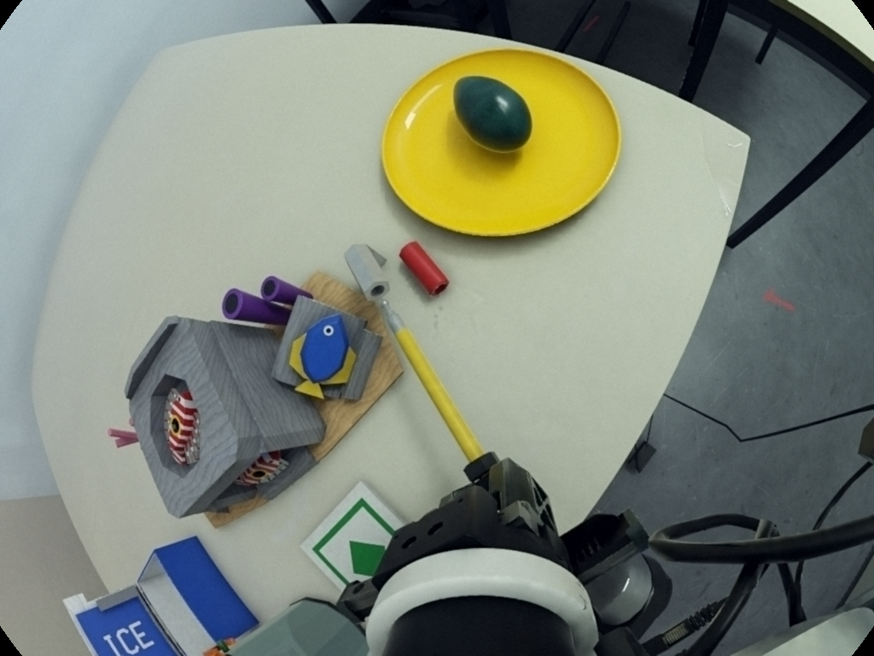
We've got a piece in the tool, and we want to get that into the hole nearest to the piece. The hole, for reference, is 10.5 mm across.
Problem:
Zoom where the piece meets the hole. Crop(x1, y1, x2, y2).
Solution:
crop(340, 250, 440, 350)
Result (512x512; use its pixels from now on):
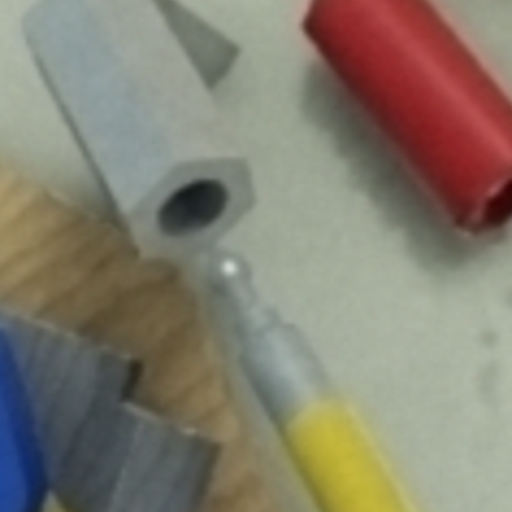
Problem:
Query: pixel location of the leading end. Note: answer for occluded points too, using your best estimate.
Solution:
(214, 249)
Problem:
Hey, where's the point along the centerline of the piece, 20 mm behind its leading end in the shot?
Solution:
(280, 364)
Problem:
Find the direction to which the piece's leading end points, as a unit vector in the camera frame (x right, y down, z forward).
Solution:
[-0.49, -0.74, 0.46]
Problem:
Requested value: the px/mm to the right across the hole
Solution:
7.5
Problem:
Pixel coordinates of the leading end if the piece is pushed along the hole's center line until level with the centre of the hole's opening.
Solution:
(186, 200)
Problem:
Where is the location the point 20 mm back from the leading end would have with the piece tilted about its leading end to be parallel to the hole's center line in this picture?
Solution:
(280, 362)
